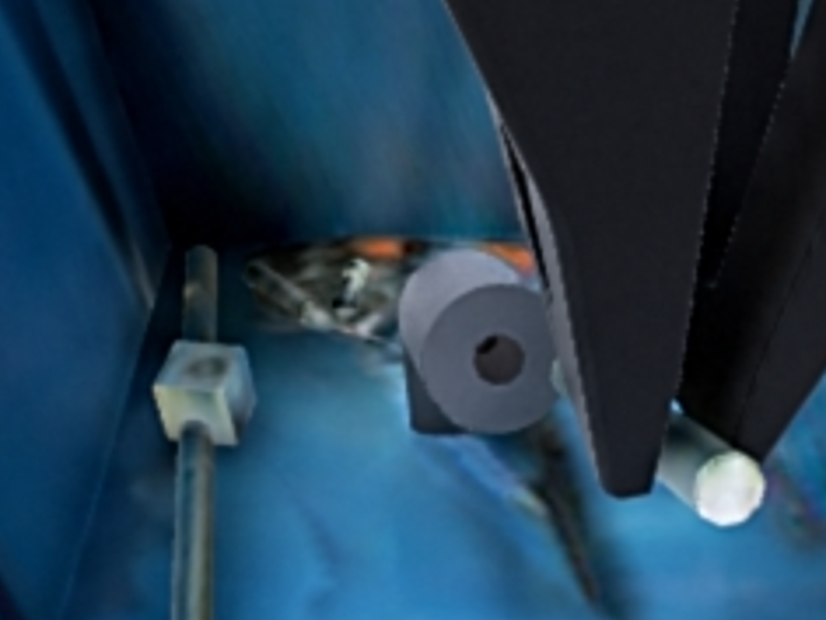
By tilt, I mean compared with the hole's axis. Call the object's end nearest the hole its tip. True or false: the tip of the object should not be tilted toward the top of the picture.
False
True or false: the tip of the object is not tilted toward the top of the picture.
True
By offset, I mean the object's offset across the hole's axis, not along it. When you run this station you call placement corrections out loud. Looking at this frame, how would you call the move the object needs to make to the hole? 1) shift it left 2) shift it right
1
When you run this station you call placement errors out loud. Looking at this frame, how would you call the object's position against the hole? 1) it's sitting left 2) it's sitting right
2
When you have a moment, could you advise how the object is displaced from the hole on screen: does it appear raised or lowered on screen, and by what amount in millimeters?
Raised, 2.7 mm
